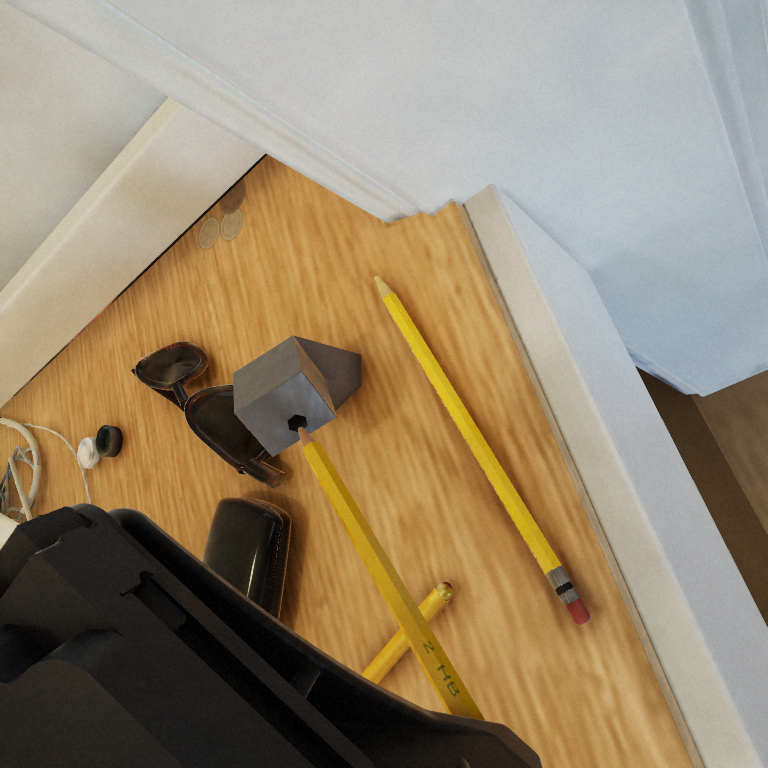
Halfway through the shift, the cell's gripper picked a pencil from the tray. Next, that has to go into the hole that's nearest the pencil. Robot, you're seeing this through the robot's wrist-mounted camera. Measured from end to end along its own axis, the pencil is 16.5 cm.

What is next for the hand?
Swing the pencil's rear end 12.2 degrees left and 10.1 degrees closer to the camera, pivoting on its leading end. Then slide it straight in.
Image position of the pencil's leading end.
(298,426)
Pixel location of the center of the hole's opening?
(297,423)
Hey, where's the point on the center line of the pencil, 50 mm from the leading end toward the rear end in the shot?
(349,513)
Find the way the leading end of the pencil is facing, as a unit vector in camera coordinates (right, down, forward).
[-0.44, -0.54, 0.71]
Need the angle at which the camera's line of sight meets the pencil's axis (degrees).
43.3 degrees
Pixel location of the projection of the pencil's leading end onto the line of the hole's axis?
(298,426)
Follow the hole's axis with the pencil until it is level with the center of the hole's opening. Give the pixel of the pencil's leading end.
(298,423)
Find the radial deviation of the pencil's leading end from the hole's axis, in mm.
0 mm
